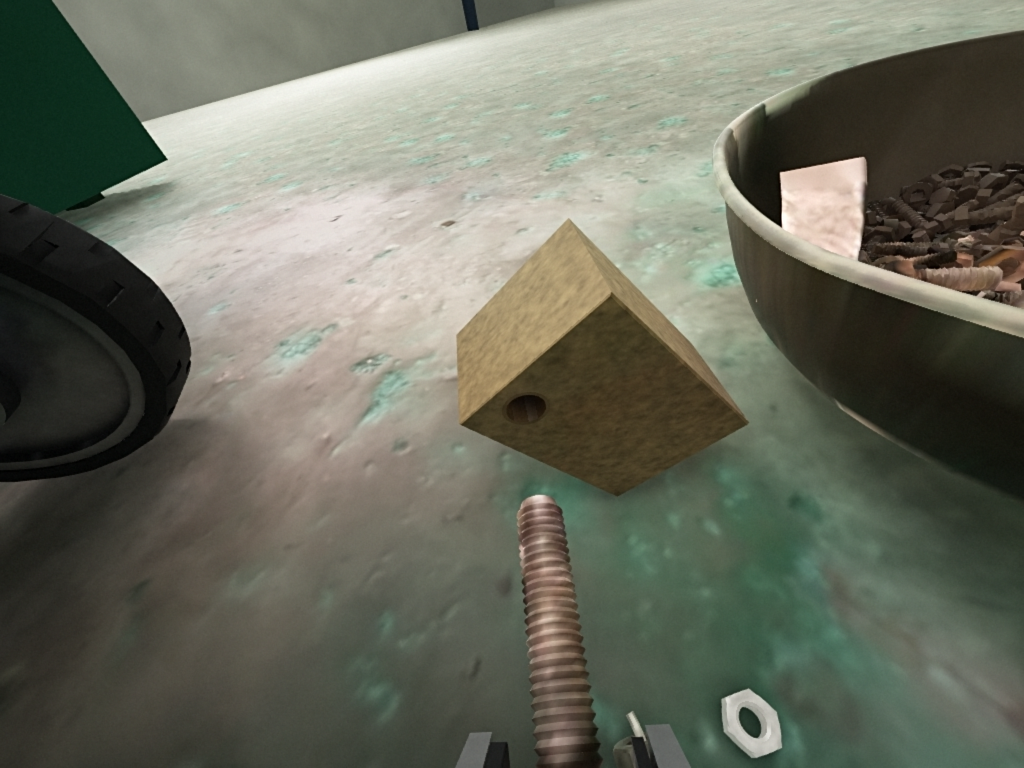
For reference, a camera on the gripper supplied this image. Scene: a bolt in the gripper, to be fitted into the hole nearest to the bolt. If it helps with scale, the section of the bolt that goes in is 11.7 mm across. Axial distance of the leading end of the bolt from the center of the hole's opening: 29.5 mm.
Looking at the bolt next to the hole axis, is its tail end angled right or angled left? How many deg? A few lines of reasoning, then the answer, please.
Leading end at (538, 504)
30 mm back along its center line: (554, 640)
If it were straight, that would be at (563, 639)
The difference has a component of 8.8 px left
At about 4.92 px/mm, that's 8.8 / 4.92 = 1.8 mm
Its tail end leans asin(1.8 / 30) = 3° that way, so its leading end points right
=> left, 3 degrees

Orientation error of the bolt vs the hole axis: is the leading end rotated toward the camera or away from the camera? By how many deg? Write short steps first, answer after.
If it were straight, the bolt would be seen about 63° from end-on
It's seen about 62° from end-on
Its tail end leans 63 - 62 = 1° toward the camera, so its leading end points away from the camera
=> away, 1 degree

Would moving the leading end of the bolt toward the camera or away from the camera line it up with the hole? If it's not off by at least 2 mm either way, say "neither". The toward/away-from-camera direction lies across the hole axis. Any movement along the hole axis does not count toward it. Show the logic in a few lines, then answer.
Leading end at (538, 504), hole at (526, 409)
Gap along the axis ≈ 29.5 mm
Pushed straight in, it lands at (522, 417)
Its miss has a component of 7.6 px away from the camera
Scale that way ≈ 2.09 px/mm
Offset = 7.6 / 2.09 = 3.6 mm
=> toward

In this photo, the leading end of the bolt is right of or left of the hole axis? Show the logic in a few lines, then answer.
Leading end at (538, 504), hole at (526, 409)
Gap along the axis ≈ 29.5 mm
Pushed straight in, it lands at (522, 417)
Its miss has a component of 5.3 px left
Scale that way ≈ 3.22 px/mm
Offset = 5.3 / 3.22 = 1.6 mm
=> left
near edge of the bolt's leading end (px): (536, 494)
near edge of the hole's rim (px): (523, 395)
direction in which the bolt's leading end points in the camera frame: [-0.06, -0.70, 0.71]
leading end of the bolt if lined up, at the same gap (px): (543, 496)
